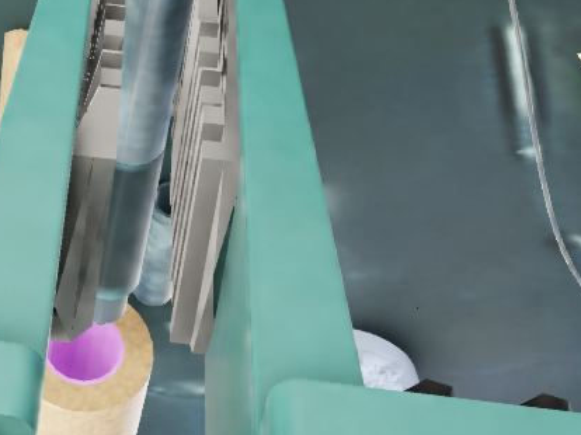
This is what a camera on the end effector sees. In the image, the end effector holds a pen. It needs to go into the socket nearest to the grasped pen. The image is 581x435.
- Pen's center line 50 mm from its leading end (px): (135, 114)
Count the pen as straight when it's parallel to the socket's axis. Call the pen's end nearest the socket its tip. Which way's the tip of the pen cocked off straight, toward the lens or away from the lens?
Away
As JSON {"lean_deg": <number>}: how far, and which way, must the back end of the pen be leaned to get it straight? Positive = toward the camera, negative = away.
{"lean_deg": -2}
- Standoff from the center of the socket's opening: 6 mm
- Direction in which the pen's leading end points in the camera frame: [-0.10, 0.72, 0.68]
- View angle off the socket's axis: 32°
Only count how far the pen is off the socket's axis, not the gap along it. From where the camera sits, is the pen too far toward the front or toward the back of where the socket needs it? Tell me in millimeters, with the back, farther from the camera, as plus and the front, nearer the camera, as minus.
+1 mm
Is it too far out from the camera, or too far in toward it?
Too far out from the camera, 1 mm.
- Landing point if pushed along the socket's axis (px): (96, 345)
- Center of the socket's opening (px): (82, 346)
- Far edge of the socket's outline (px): (88, 314)
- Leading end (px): (100, 323)
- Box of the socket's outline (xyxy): [44, 313, 120, 381]
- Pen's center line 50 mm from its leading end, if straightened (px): (140, 106)
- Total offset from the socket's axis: 2 mm
